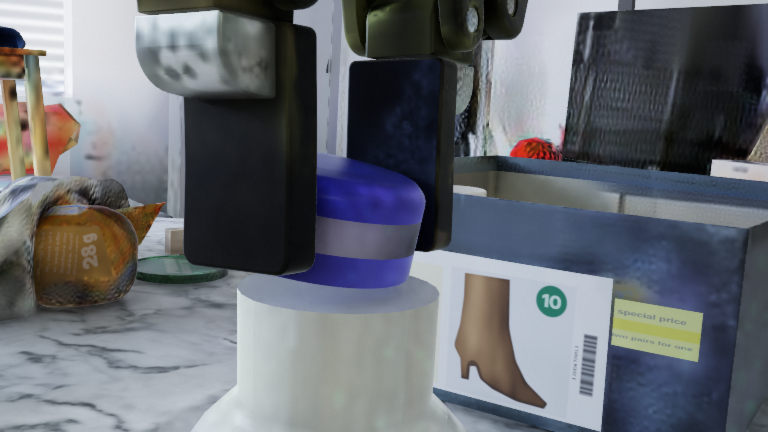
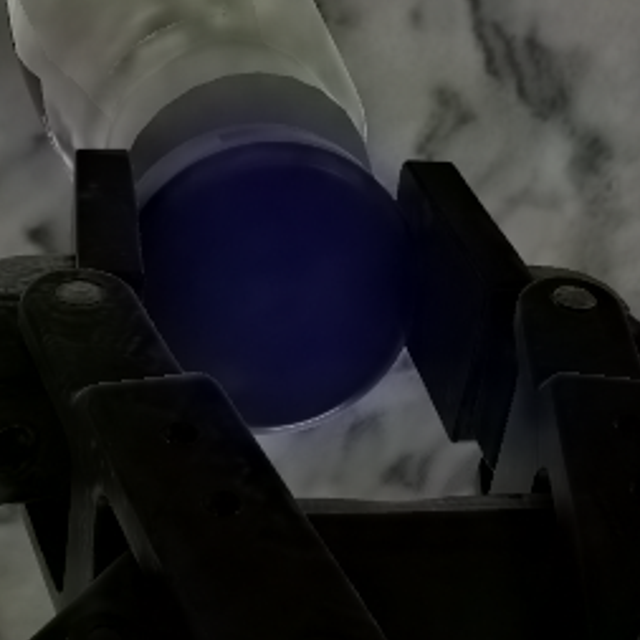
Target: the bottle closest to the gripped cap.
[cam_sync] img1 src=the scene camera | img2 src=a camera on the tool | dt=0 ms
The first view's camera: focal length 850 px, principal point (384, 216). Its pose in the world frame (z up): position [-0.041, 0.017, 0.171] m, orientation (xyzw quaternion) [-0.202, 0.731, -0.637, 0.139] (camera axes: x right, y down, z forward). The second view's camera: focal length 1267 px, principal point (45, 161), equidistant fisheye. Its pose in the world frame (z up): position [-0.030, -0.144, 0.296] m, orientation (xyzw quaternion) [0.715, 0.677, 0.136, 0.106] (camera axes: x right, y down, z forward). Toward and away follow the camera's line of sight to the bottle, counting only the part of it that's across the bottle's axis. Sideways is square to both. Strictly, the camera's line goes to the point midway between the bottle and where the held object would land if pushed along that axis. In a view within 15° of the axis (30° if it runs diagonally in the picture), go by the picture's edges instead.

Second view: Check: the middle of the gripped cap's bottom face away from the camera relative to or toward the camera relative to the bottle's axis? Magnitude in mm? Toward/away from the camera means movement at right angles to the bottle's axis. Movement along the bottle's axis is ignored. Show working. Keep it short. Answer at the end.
The second view: leading end at (252, 260), bottle at (247, 196)
The first view: leading end at (304, 256), bottle at (339, 287)
Let g be the gap along the axis, d the offset away from the second view's camera, and s the offset to the right in the second view
s ≈ -3.5 mm
In the second view it looks 8.1 mm out along the axis: 0.41 g + 0.91 d + 0.02 s = 8.1
In the first view it looks 5.3 mm out along the axis: 0.97 g + 0.02 d - 0.23 s = 5.3
Solving: g = 4.5 mm, d = 7.0 mm
So: 7.0 mm away

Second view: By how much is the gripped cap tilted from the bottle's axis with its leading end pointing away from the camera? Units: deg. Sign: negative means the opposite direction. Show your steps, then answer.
If it were straight, the gripped cap would be seen about 27° from end-on
It's seen about 19° from end-on
Its rear end leans 27 - 19 = 8° toward the camera, so its leading end points away from the camera
So: 8

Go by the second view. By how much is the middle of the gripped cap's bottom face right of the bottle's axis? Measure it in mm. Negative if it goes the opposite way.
-3.5
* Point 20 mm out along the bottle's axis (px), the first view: (344, 175)
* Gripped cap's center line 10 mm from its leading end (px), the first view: (314, 203)
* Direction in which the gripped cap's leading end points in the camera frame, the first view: [-0.20, 0.97, 0.17]
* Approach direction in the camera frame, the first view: [-0.05, 0.99, 0.15]
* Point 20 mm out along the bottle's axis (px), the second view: (279, 254)
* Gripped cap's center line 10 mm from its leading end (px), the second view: (264, 281)
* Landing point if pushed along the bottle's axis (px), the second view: (246, 247)
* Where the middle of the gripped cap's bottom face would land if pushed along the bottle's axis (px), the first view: (303, 280)

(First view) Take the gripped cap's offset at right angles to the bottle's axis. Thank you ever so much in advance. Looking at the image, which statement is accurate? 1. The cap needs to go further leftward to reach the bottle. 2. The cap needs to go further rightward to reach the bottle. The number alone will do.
2

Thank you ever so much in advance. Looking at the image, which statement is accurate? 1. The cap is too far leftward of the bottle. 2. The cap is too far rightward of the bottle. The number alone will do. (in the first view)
1
